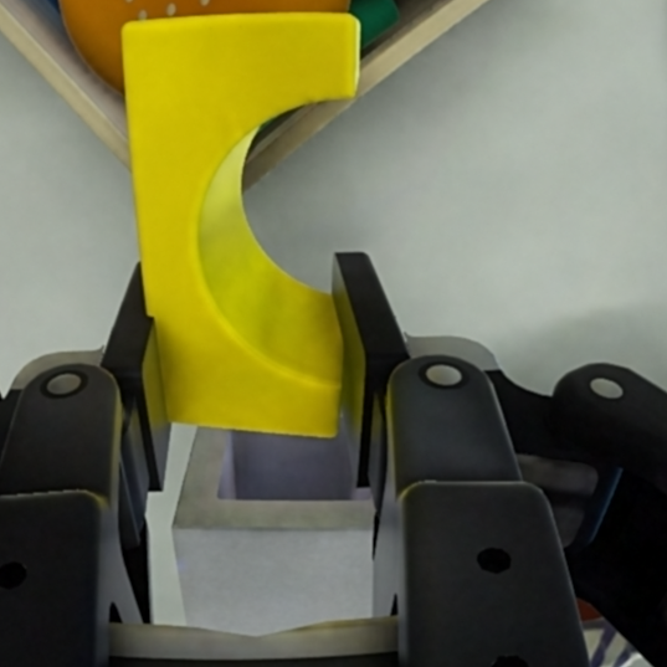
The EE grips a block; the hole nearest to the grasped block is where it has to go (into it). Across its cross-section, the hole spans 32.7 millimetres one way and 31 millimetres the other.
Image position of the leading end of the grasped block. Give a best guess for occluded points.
[261, 379]

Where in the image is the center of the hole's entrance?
[294, 454]

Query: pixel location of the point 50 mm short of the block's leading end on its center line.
[254, 81]

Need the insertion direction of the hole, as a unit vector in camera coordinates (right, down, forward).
[0.02, 0.91, 0.40]

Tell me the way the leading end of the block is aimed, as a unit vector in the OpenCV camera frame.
[0.02, 0.86, 0.51]

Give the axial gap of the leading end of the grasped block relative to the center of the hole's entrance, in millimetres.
28 mm

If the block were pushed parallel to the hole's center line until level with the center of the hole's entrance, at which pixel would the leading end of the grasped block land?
[265, 502]

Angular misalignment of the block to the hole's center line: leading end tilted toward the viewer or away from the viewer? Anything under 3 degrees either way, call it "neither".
Away

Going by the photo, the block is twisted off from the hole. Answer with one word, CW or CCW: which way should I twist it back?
CCW

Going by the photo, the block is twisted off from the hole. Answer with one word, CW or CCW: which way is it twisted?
CW

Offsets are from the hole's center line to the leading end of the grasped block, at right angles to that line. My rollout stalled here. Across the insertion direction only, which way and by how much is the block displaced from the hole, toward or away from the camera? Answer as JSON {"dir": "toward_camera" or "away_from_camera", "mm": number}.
{"dir": "toward_camera", "mm": 17}

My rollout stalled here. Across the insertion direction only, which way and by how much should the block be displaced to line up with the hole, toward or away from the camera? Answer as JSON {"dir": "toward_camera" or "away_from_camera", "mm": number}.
{"dir": "away_from_camera", "mm": 17}

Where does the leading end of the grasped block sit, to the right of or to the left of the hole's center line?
Left

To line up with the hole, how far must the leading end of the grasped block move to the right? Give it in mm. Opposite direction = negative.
+6

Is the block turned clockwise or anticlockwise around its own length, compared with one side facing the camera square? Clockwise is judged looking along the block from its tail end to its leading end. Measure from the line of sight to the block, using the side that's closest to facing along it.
Clockwise

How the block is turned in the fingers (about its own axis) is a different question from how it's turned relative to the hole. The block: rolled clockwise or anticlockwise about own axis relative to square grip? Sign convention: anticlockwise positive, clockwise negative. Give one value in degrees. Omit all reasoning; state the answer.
-11

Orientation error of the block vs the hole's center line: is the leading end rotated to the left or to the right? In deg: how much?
0 degrees

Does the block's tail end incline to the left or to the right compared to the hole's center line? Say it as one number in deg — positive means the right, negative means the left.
0
